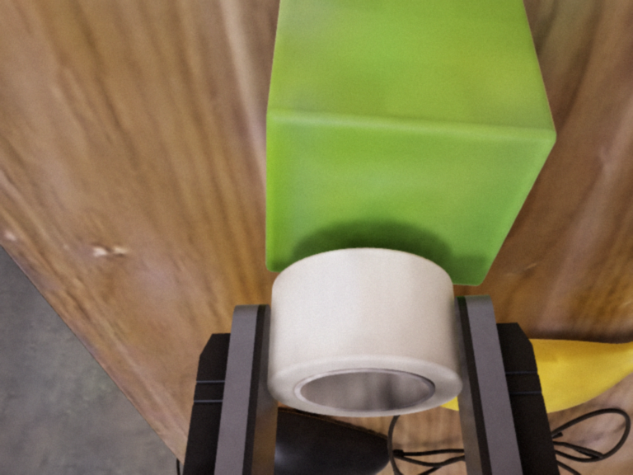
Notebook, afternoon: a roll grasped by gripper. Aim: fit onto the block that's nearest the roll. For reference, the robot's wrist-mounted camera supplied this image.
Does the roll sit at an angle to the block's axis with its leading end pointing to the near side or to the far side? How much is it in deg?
Near side, 6 degrees

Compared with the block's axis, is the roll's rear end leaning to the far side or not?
Yes

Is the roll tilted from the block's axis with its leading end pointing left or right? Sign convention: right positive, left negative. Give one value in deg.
-1

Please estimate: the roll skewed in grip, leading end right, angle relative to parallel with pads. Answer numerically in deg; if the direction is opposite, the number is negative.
0

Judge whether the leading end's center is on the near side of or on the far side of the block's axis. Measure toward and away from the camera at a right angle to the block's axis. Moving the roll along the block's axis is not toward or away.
Far side

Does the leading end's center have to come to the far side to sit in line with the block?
No

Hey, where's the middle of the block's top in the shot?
(391, 216)

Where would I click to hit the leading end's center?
(361, 290)

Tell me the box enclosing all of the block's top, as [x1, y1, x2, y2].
[265, 115, 561, 289]

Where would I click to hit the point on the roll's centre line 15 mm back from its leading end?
(363, 355)

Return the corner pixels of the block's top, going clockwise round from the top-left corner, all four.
(265, 115), (561, 137), (481, 289), (265, 274)

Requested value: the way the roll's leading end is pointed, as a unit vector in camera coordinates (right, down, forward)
[0.01, -0.86, 0.50]

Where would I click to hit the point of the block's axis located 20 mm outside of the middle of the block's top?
(394, 295)

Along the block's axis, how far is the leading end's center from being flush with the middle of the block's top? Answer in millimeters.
12 mm

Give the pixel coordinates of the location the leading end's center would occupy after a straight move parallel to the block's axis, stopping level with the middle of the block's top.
(361, 246)

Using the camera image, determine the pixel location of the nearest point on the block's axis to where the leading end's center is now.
(392, 261)
